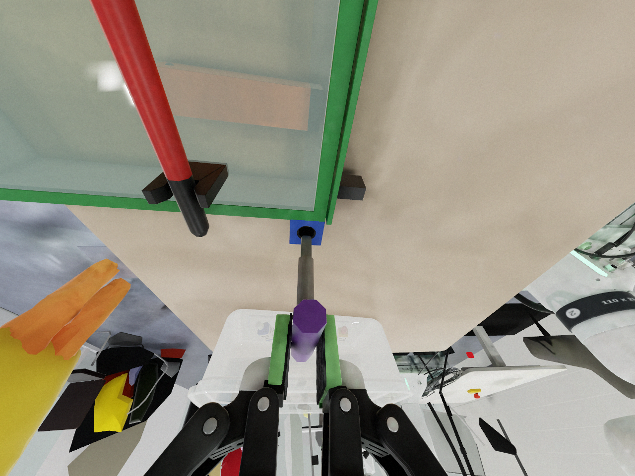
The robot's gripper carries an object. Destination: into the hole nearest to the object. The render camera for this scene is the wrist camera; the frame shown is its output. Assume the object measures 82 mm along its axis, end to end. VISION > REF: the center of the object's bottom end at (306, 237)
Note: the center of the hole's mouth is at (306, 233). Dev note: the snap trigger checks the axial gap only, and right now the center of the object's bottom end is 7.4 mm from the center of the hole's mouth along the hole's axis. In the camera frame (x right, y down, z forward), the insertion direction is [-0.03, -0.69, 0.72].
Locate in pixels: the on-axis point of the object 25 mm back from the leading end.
(305, 264)
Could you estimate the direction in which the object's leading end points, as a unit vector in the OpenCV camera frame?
[-0.03, -0.76, 0.64]
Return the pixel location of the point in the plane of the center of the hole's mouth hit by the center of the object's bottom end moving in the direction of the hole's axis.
(306, 231)
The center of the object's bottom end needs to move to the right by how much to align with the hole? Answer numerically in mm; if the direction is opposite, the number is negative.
0.2
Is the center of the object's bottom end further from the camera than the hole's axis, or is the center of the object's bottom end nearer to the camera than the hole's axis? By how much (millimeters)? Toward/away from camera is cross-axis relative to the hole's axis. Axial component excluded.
1.7 mm nearer
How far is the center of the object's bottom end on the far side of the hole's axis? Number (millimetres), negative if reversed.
-1.7
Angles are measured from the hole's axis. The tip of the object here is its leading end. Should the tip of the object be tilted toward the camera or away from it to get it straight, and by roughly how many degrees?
Away from the camera, 6°
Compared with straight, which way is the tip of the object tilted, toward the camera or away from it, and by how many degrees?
Toward the camera, 6°
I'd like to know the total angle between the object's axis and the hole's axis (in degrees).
6
